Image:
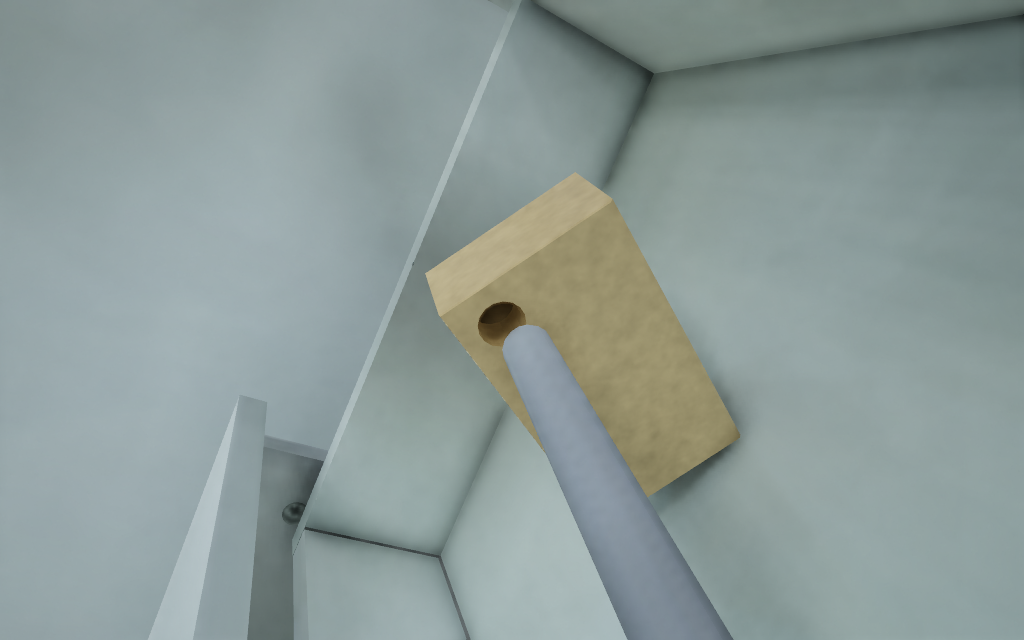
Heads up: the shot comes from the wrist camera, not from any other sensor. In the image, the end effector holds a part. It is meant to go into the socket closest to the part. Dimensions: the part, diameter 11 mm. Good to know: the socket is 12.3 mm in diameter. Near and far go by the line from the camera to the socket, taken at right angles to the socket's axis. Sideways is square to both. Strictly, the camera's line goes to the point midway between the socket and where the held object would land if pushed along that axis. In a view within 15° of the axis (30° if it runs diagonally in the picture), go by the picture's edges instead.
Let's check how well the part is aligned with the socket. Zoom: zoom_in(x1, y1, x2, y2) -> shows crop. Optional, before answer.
zoom_in(410, 260, 640, 490)
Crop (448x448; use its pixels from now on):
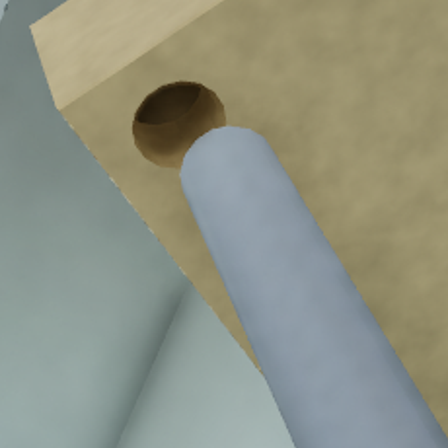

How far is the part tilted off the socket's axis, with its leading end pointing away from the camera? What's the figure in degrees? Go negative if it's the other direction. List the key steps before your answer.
Leading end at [224, 163]
30 mm back along its center line: [298, 305]
If it were straight, that would be at [303, 306]
The difference has a component of 3.3 px closer to the camera
At about 8.54 px/mm, that's 3.3 / 8.54 = 0.4 mm
Its rear end leans asin(0.4 / 30) = 1° that way, so its leading end points farther from the camera
Final answer: 1

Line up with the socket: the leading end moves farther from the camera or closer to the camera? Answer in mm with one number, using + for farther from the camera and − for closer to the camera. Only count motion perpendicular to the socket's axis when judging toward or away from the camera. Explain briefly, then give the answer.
Leading end at [224, 163], socket at [179, 125]
Gap along the axis ≈ 20.1 mm
Pushed straight in, it lands at [185, 93]
Its miss has a component of 25.7 px closer to the camera
Scale that way ≈ 6.9 px/mm
Offset = 25.7 / 6.9 = 3.7 mm
Final answer: 3.7

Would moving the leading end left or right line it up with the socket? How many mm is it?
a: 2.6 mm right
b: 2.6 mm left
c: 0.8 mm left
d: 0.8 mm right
b

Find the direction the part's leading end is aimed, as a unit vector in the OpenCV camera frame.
[-0.21, -0.41, 0.89]

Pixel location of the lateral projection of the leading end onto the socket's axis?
[217, 199]
